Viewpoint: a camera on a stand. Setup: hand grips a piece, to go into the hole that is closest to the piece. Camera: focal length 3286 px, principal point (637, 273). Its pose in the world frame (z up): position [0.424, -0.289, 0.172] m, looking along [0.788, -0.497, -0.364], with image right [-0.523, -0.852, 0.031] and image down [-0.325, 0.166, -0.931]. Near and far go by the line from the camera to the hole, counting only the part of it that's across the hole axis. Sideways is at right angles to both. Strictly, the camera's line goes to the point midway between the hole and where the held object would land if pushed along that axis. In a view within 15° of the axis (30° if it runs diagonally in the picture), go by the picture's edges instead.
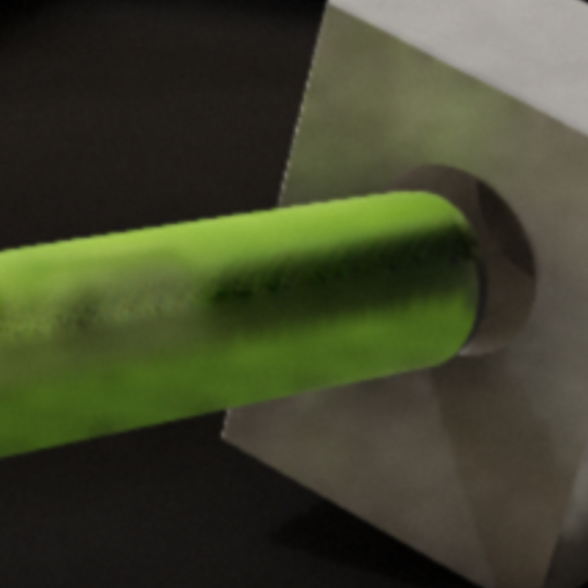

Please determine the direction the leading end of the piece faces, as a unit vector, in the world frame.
[0.32, -0.94, -0.14]
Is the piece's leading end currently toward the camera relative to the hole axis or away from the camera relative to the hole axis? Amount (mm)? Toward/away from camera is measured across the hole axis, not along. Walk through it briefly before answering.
Leading end at (430, 275), hole at (451, 260)
Gap along the axis ≈ 2.5 mm
Pushed straight in, it lands at (443, 268)
Its miss has a component of 10.9 px away from the camera
Scale that way ≈ 7.32 px/mm
Offset = 10.9 / 7.32 = 1.5 mm
So: away, 1.5 mm
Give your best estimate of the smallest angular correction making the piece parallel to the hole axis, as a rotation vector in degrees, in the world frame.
[-7, -4, 11]
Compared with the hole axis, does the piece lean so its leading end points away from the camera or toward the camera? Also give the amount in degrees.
toward, 4 deg
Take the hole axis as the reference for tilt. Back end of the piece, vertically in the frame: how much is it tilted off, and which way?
13°, up
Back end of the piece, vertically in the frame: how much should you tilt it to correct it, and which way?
13°, down
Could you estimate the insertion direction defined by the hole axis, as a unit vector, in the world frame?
[0.49, -0.87, 0.00]
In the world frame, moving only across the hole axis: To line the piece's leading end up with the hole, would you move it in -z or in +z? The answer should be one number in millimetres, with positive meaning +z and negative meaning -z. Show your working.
Move down in the image ≈ -0.3 mm, along [-0.52, -0.29, -0.81]
Move away from the camera ≈ -1.5 mm, along [0.70, 0.40, -0.59]
z: -0.3 × -0.81 + -1.5 × -0.59 = 1.1 mm
So: 1.1
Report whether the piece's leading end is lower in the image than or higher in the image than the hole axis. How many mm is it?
lower, 0.3 mm
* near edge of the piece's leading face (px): (486, 242)
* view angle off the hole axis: 38 deg
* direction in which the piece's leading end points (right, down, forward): [0.63, -0.12, 0.77]
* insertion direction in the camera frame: [0.48, -0.30, 0.82]
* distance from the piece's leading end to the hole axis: 1.5 mm
